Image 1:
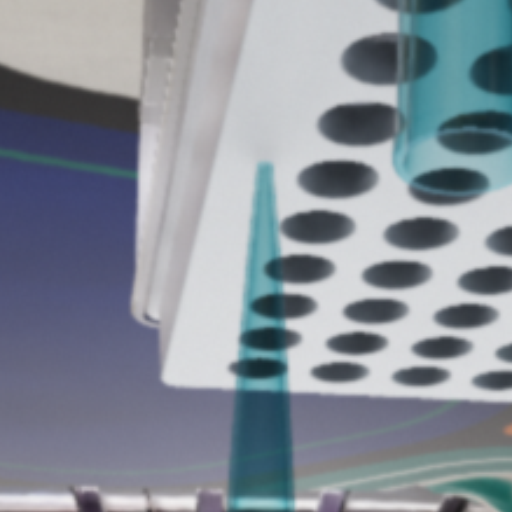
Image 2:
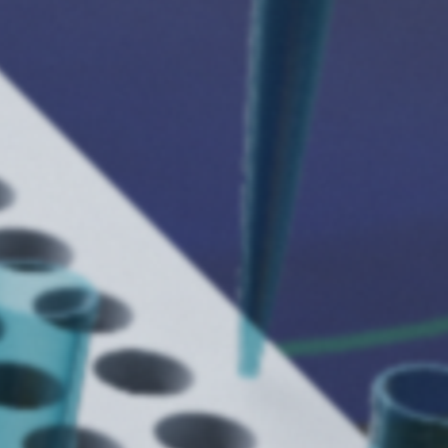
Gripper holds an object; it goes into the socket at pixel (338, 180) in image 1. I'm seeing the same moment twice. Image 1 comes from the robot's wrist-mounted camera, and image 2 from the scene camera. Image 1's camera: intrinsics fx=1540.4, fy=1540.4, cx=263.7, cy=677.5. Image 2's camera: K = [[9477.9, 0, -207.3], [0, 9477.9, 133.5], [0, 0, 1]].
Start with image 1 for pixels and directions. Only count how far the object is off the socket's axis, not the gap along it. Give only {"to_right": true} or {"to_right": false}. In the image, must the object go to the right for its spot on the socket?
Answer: {"to_right": true}
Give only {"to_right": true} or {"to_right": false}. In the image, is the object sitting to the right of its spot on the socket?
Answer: {"to_right": false}
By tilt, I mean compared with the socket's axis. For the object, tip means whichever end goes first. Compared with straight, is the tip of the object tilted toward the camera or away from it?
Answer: The tip is tilted 2° toward the camera.
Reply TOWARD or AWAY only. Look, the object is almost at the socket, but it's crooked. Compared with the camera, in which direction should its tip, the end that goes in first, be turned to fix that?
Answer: AWAY
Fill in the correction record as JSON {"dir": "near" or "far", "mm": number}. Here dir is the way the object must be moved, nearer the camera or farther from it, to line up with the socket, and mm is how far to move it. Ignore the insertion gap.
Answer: {"dir": "far", "mm": 4}
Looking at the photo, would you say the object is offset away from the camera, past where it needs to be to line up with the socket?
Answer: No
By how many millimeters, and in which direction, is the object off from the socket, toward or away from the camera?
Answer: 4 mm toward the camera
